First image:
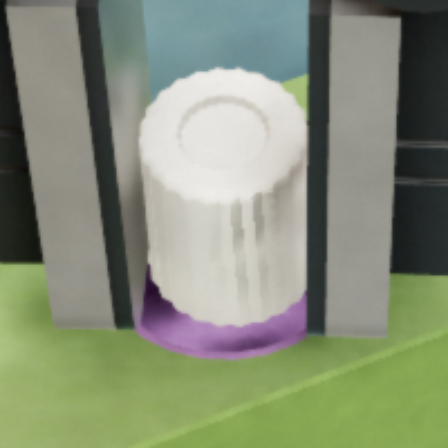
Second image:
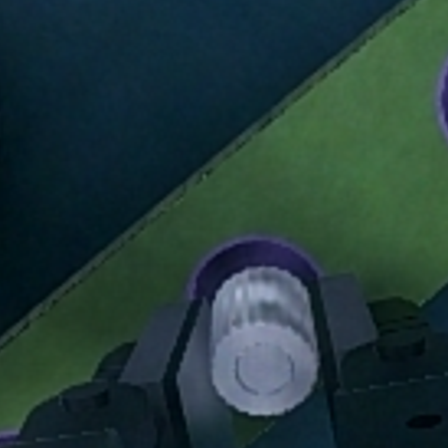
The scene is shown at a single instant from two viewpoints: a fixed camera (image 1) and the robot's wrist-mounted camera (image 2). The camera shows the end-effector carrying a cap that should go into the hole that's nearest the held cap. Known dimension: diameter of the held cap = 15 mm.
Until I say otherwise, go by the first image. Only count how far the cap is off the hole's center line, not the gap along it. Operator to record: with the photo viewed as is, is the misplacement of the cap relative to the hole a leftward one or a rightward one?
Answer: Rightward
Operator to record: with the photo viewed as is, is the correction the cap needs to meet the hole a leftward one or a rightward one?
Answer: Leftward
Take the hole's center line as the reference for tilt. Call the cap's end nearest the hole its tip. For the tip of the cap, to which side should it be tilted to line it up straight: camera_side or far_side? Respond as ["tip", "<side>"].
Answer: ["tip", "camera_side"]
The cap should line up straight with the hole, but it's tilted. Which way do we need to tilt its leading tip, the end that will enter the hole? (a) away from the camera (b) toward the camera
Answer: b
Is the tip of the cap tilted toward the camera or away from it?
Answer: away
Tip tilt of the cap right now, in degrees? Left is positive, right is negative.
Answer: -2°
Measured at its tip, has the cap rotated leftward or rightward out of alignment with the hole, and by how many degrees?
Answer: Rightward, 2°
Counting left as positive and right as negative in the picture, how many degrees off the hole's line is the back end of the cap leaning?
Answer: 2°
